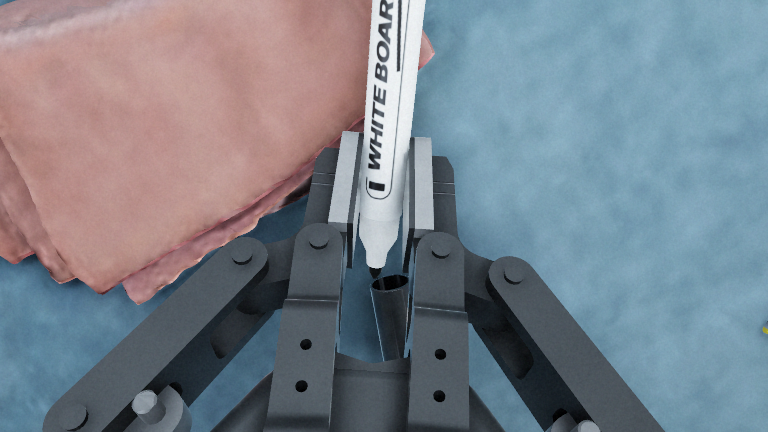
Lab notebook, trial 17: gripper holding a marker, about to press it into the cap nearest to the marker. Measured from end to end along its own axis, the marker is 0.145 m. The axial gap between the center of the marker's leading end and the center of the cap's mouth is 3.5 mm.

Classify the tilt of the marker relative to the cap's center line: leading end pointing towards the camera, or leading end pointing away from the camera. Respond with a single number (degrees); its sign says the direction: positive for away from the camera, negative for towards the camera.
+14.3
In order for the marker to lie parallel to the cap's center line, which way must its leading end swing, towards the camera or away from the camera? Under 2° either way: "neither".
towards
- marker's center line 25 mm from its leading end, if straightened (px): (361, 208)
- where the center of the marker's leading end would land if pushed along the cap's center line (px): (376, 286)
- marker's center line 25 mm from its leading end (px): (380, 214)
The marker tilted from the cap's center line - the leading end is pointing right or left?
left
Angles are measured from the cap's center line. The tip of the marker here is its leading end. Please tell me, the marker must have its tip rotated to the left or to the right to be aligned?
To the right.
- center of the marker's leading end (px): (374, 277)
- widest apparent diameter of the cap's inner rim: 37 px
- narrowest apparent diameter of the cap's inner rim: 14 px
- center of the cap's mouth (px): (390, 282)
